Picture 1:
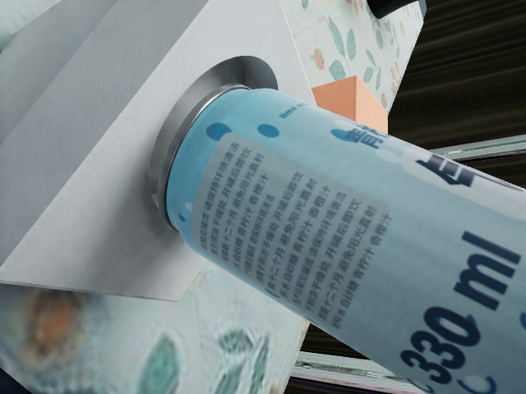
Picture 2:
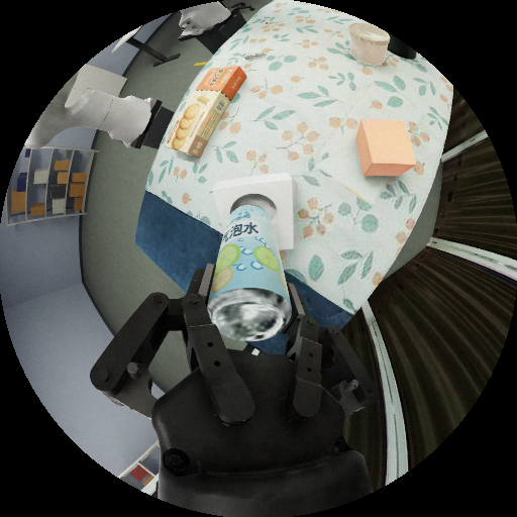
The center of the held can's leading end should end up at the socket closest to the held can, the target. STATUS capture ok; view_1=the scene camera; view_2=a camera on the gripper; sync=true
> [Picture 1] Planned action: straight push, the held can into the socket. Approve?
Not yet. Swing the held can's tail end 7° toward the bottom of the picture and 3° to the near side, pivoting on its leading end. Shift the held can 6 mm toward the top of the picture and 7 mm to the far side. Then guide it straight in.

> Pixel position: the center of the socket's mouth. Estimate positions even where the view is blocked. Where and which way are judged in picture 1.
[221, 142]

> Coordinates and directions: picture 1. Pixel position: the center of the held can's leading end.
[213, 160]

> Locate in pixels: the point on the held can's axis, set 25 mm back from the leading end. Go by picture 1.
[279, 193]

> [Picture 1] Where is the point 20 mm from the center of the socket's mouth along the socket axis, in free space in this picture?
[265, 172]

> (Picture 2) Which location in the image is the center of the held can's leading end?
[249, 223]

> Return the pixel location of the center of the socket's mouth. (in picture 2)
[253, 215]

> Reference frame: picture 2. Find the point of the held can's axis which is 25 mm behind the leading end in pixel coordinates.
[249, 232]

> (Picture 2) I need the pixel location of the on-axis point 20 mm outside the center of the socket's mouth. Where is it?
[253, 223]

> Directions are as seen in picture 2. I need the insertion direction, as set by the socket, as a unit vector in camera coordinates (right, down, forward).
[-0.02, -0.69, 0.72]

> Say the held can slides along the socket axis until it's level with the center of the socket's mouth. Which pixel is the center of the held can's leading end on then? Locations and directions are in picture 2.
[249, 220]

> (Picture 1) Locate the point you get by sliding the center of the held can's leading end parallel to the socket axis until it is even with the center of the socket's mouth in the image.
[200, 151]

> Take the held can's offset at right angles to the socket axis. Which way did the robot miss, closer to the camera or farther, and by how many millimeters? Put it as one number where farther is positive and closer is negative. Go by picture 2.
+8 mm

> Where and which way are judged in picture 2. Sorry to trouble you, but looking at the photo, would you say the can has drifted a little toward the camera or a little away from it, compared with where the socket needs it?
away
